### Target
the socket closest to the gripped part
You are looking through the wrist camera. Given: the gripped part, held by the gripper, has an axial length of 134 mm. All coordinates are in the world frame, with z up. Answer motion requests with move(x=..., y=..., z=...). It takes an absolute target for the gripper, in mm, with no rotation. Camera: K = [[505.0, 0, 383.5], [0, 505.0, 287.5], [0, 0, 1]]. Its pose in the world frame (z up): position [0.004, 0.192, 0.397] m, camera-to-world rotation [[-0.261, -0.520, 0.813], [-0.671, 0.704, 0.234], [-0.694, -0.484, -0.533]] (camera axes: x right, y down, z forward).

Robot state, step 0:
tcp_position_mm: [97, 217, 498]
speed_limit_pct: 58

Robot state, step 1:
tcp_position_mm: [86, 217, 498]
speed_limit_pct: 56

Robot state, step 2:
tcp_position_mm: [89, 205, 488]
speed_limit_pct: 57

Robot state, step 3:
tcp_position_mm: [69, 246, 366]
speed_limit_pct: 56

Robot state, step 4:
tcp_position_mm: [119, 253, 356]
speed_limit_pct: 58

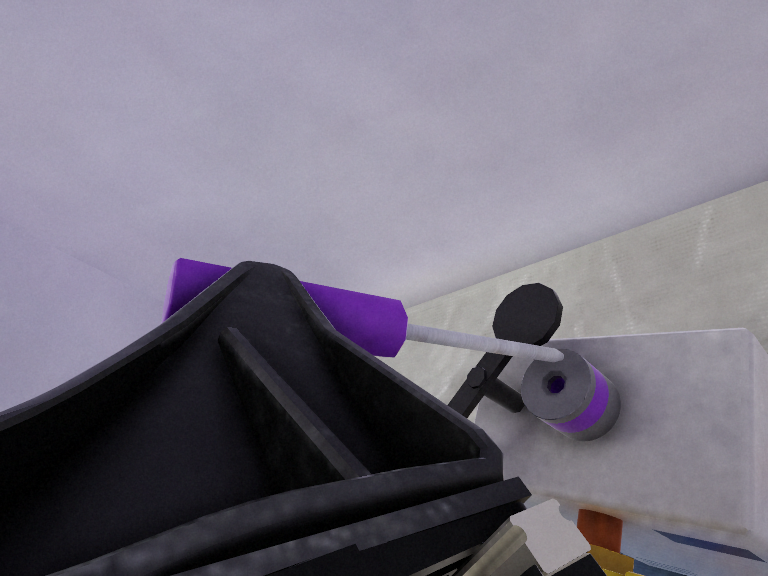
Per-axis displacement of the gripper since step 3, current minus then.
[50, 7, -10]

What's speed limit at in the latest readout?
58%

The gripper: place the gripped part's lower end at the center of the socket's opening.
move(x=117, y=262, z=351)
